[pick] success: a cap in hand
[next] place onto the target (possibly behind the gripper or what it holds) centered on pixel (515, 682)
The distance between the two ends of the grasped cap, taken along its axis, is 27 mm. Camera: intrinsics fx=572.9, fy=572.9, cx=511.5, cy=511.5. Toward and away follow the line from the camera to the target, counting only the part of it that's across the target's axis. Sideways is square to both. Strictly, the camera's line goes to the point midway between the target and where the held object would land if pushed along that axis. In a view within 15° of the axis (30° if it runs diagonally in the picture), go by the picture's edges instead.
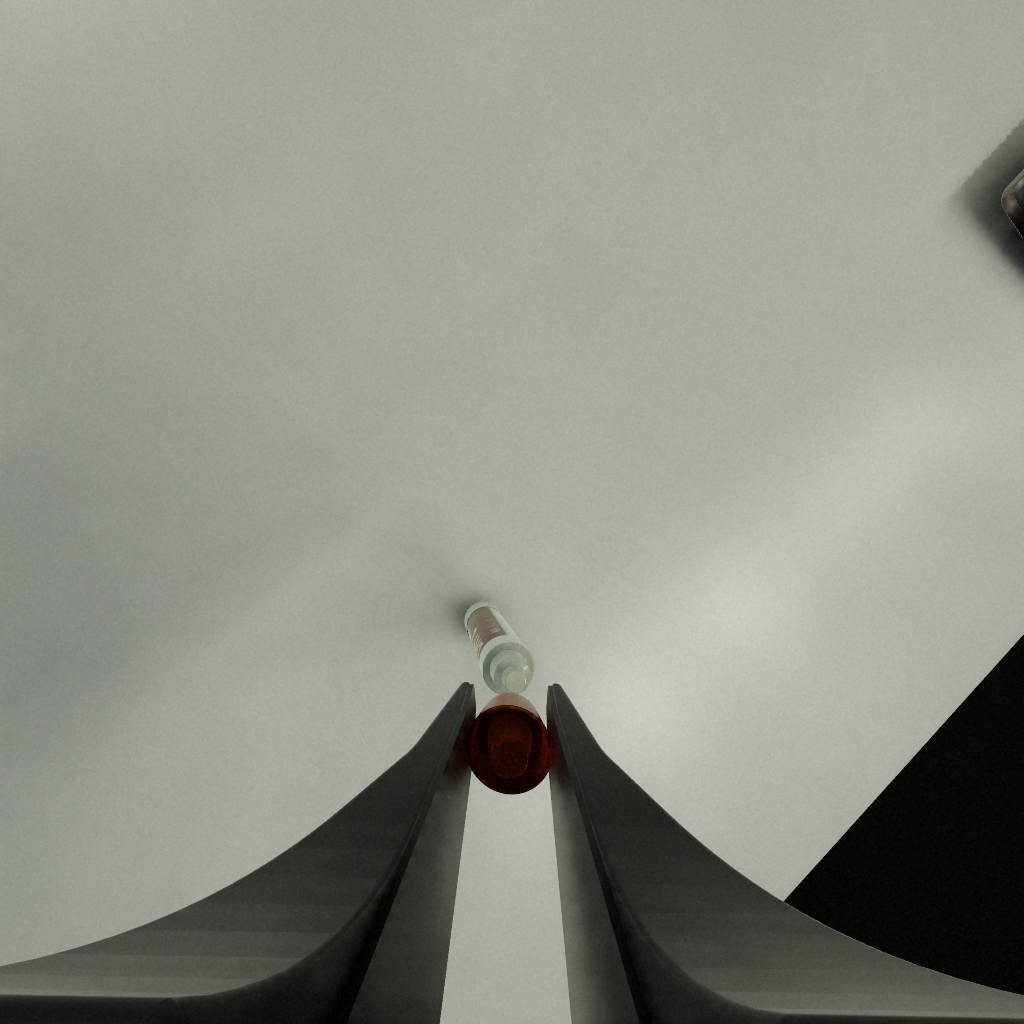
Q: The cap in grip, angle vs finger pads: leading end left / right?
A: Right
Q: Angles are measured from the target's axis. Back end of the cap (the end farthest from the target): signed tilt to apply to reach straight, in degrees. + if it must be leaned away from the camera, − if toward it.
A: 10°
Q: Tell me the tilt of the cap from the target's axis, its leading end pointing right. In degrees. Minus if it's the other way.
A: 11
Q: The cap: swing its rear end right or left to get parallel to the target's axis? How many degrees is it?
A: 11 degrees right
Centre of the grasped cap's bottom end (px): (510, 722)
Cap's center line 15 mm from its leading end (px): (505, 742)
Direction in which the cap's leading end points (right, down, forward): [0.07, 0.07, 1.00]
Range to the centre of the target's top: 17.6 cm
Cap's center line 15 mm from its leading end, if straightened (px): (522, 745)
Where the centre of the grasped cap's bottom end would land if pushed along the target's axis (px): (496, 694)
